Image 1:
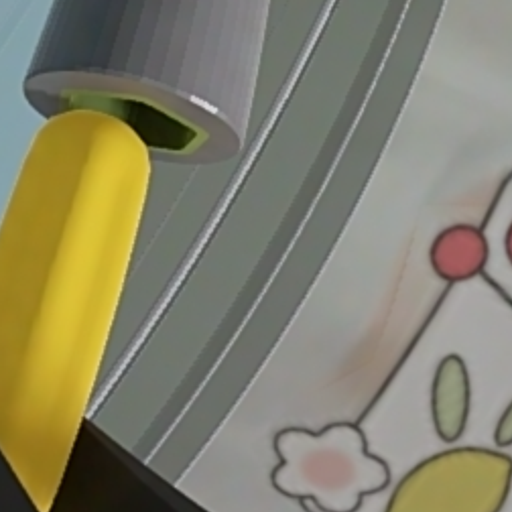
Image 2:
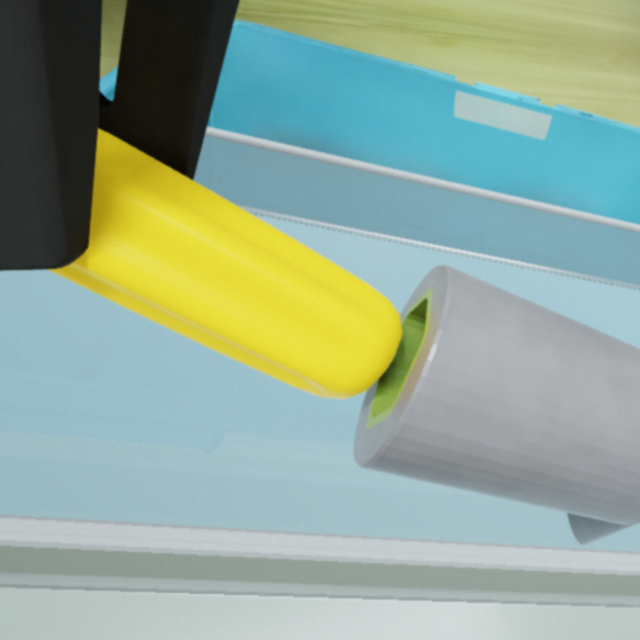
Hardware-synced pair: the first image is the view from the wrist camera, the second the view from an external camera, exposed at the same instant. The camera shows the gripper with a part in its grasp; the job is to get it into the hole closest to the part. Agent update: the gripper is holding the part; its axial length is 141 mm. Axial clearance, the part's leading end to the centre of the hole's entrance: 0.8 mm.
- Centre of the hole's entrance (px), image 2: [400, 355]
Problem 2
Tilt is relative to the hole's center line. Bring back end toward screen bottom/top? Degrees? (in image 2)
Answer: Toward screen bottom, 9°
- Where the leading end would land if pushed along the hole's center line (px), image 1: [101, 120]
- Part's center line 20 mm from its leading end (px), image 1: [59, 256]
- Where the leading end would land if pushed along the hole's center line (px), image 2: [390, 363]
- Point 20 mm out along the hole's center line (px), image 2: [268, 312]
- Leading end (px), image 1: [100, 125]
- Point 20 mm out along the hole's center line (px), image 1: [89, 262]
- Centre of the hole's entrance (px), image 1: [130, 124]
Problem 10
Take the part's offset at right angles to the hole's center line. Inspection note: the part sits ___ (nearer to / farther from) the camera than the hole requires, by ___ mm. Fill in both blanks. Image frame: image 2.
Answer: Farther from, 4.3 mm
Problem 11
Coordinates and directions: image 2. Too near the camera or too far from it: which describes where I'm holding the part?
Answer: Too far from it.
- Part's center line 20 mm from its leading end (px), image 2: [271, 300]
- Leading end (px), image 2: [386, 361]
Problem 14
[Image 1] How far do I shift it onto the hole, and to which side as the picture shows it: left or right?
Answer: 4.0 mm to the right
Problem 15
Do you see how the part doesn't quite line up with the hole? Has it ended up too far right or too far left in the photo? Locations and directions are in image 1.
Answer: It's ended up too far left.
